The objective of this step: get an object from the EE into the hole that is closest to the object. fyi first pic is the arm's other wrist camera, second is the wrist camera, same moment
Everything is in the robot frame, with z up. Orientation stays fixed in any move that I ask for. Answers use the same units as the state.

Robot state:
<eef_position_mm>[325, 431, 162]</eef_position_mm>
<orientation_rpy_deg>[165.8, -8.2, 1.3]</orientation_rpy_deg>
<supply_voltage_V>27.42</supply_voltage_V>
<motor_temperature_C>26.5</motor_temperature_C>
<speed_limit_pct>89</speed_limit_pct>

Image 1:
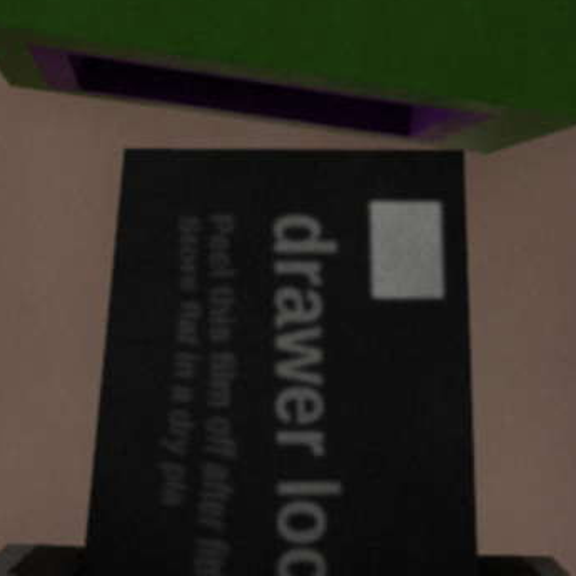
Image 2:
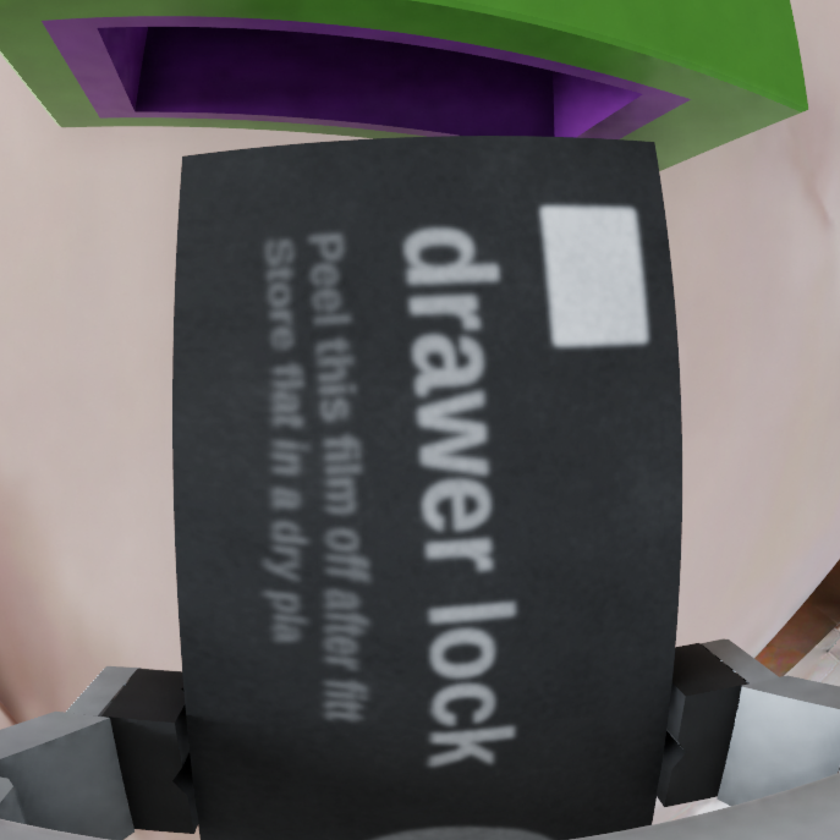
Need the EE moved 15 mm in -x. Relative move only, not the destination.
[-15, 0, 0]
